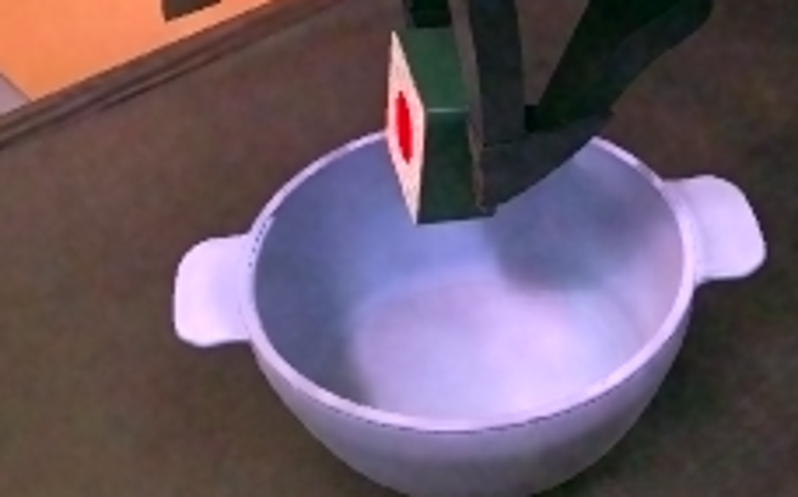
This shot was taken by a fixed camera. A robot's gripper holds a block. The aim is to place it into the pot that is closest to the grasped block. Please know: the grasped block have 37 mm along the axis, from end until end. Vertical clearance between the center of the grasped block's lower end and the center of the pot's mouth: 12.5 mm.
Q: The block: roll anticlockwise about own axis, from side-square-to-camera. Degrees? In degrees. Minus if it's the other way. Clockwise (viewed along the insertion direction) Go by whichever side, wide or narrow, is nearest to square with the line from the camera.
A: 17
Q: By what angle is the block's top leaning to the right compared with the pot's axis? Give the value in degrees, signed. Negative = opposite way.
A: 9
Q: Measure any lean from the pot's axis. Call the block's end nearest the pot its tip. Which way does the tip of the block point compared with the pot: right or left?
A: Left
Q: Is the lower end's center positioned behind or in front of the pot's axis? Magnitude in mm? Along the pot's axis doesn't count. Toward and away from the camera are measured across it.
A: Behind, 16 mm
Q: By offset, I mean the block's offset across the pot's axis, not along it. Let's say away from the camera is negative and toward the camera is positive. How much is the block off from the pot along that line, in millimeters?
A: -16 mm
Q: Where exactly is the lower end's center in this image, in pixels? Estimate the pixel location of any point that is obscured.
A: [438, 179]
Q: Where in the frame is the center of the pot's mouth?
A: [464, 252]
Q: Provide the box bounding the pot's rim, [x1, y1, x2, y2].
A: [251, 122, 683, 416]
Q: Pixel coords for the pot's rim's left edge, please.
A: [248, 275]
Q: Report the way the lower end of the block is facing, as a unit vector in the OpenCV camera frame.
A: [-0.10, 0.70, 0.70]
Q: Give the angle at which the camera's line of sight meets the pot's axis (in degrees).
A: 48°
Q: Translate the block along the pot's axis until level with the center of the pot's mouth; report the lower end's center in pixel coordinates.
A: [442, 215]
